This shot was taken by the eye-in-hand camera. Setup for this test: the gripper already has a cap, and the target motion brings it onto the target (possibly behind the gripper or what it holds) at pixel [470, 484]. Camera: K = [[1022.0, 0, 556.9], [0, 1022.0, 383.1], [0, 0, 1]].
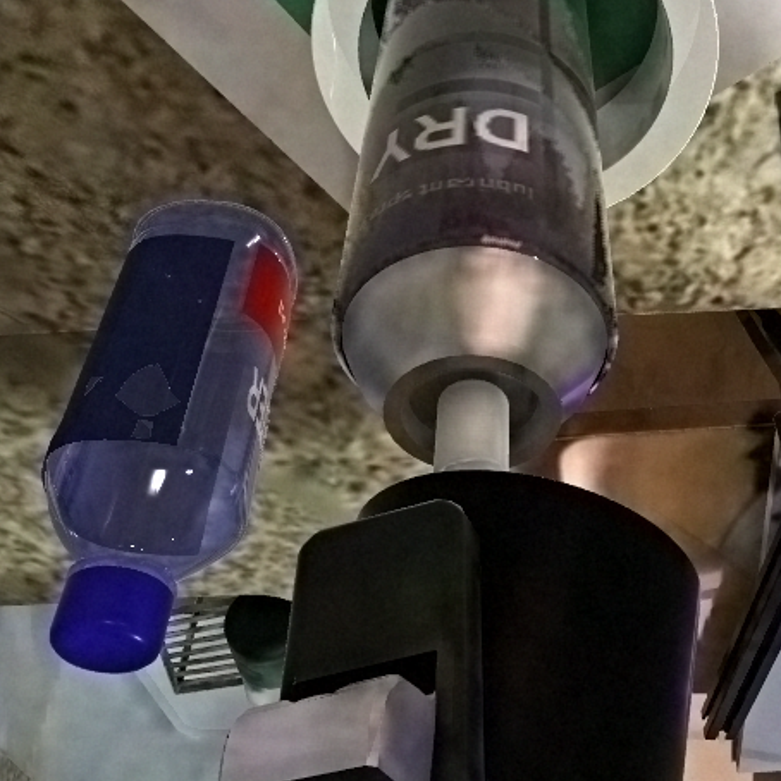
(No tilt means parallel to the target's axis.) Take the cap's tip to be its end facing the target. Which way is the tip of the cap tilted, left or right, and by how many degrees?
Right, 12 degrees
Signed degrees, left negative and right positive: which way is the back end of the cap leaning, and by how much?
-12°
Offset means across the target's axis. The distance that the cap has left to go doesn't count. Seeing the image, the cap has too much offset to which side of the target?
The right
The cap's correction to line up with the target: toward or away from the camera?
Away
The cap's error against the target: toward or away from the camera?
Toward
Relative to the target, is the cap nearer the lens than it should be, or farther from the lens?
Nearer
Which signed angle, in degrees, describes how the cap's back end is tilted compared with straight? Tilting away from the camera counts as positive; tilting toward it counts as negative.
+3°
